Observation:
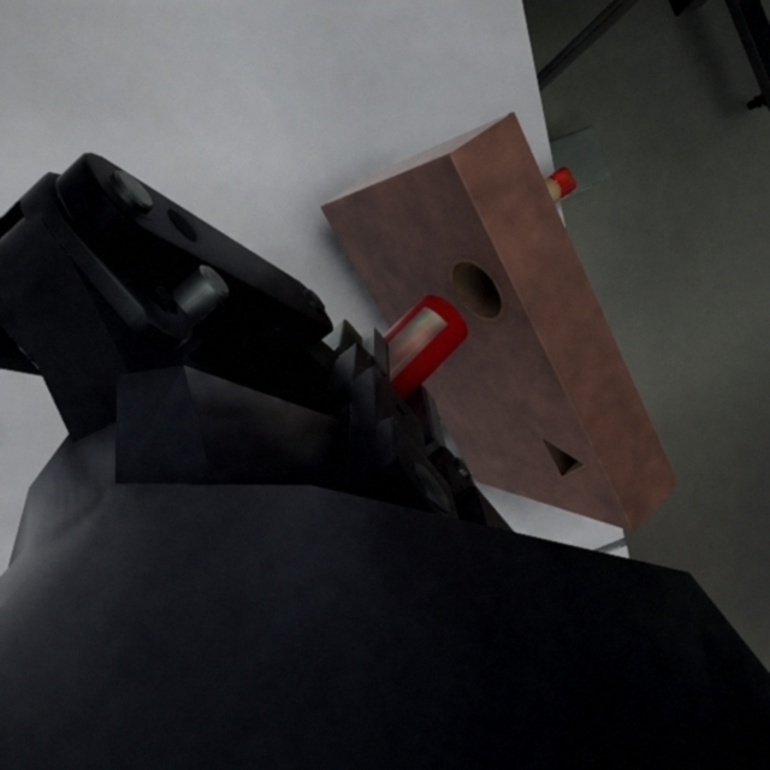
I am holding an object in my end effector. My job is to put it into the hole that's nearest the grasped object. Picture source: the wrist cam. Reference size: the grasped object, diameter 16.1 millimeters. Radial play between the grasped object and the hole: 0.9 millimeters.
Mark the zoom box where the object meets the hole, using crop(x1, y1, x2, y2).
crop(350, 230, 550, 430)
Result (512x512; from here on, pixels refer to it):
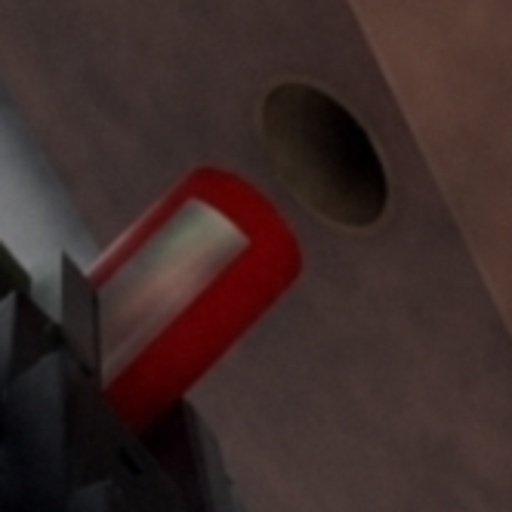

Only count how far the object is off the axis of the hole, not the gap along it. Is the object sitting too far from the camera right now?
Yes

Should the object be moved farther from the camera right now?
No

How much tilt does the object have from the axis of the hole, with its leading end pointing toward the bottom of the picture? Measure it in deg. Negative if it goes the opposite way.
-6.3

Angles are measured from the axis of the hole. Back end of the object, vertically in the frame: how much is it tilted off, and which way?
6.3°, down
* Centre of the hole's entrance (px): [323, 155]
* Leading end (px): [243, 224]
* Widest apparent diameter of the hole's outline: 167 px
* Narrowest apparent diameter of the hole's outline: 91 px
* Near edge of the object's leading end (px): [272, 202]
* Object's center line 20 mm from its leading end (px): [119, 348]
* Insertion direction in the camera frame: [0.73, -0.58, 0.36]
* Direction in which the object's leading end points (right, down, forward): [0.66, -0.67, 0.34]
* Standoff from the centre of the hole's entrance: 11.6 mm
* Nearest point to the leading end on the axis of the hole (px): [248, 214]
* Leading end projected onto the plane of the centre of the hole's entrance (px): [317, 166]
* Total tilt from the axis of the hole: 6.4 degrees
